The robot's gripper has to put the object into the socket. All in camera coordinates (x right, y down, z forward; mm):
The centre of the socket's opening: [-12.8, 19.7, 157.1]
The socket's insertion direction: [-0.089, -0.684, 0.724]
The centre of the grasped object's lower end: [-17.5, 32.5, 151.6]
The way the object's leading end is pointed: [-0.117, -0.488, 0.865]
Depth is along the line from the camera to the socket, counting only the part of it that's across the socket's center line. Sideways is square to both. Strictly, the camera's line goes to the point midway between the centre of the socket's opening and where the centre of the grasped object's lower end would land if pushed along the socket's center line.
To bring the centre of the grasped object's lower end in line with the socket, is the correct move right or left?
right
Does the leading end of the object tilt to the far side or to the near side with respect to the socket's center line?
far side
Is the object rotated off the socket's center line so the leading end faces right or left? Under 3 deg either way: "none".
none
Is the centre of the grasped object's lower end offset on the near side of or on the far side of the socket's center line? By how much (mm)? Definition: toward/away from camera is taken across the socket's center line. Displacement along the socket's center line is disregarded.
far side, 5.9 mm
